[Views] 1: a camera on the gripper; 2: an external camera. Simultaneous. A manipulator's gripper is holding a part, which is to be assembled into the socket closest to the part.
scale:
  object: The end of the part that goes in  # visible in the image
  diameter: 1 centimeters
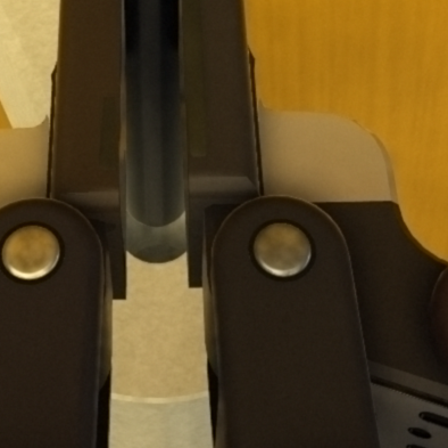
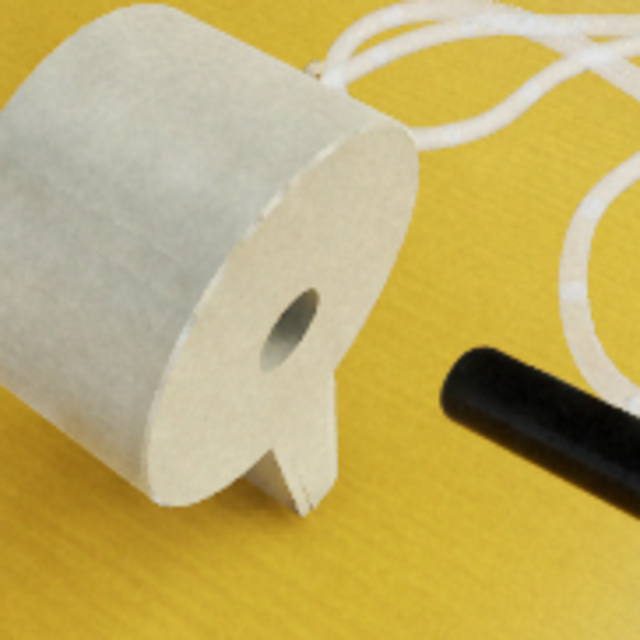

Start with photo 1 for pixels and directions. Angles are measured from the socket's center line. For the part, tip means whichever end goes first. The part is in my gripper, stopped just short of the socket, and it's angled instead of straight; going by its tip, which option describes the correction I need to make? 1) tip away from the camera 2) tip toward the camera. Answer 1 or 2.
2
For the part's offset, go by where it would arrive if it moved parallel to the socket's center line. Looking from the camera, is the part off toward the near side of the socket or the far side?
Near side
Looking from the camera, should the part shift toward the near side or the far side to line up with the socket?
Far side
